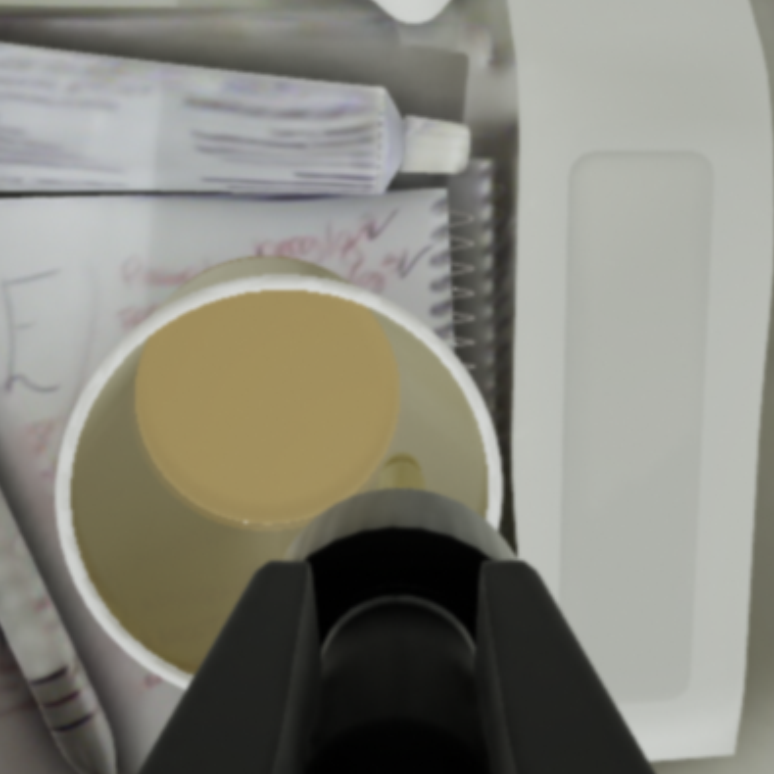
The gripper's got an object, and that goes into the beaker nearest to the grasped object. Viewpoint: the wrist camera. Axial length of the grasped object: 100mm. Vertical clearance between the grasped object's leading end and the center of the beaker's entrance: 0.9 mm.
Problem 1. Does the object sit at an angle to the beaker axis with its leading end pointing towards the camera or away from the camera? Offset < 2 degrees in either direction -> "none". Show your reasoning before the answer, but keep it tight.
Leading end at [401, 468]
50 mm back along its center line: [400, 573]
If it were straight, that would be at [476, 588]
The difference has a component of 39.2 px towards the camera
At about 9.28 px/mm, that's 39.2 / 9.28 = 4.2 mm
Its back end leans asin(4.2 / 50) = 5° that way, so its leading end points away from the camera
Final answer: Away
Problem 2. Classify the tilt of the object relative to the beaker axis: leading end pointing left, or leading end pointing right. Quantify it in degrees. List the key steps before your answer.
Leading end at [401, 468]
50 mm back along its center line: [400, 573]
If it were straight, that would be at [476, 588]
The difference has a component of 66.2 px left
At about 9.86 px/mm, that's 66.2 / 9.86 = 6.7 mm
Its back end leans asin(6.7 / 50) = 8° that way, so its leading end points right
Final answer: 8 degrees right
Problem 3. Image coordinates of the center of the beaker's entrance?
[284, 500]
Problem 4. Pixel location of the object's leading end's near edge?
[395, 451]
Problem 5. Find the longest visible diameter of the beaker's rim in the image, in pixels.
423
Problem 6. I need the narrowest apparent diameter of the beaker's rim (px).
404
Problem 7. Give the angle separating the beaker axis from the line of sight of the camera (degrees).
16
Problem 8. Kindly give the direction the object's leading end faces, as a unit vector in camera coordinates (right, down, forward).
[0.03, -0.14, 0.99]
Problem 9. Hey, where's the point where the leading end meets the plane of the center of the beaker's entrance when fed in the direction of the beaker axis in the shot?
[400, 467]
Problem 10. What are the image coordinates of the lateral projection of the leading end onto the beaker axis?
[285, 502]
